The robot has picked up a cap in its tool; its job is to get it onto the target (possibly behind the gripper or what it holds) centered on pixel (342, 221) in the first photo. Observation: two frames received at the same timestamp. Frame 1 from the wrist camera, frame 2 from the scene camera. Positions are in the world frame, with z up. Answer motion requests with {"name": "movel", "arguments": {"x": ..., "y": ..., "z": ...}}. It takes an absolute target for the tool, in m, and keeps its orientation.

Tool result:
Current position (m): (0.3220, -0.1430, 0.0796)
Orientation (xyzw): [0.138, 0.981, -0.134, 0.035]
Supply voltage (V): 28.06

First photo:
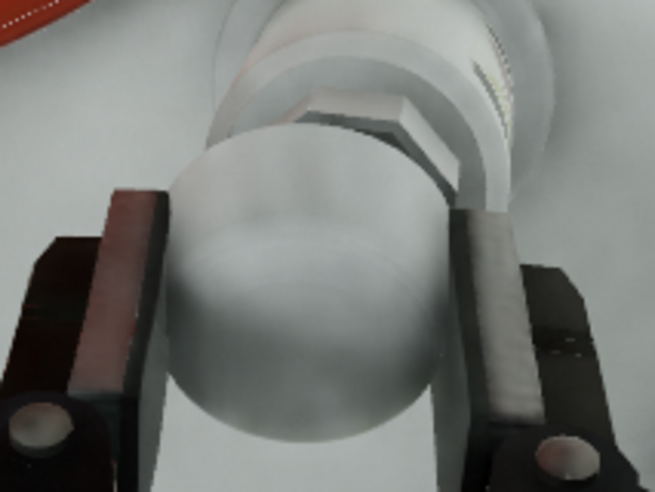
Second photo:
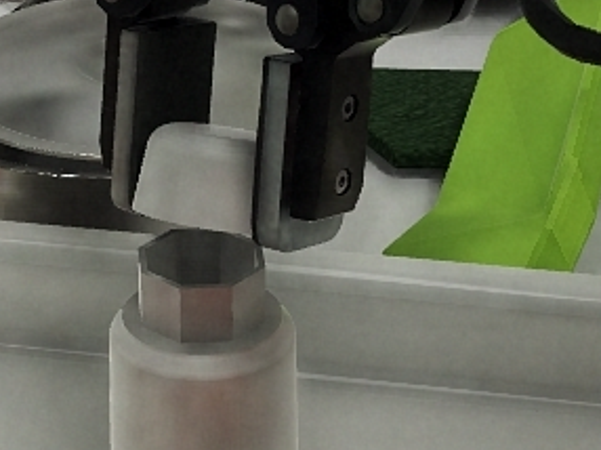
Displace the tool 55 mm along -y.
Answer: {"name": "movel", "arguments": {"x": 0.3220, "y": -0.1980, "z": 0.0796}}

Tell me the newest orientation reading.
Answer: [0.138, 0.981, -0.134, 0.035]
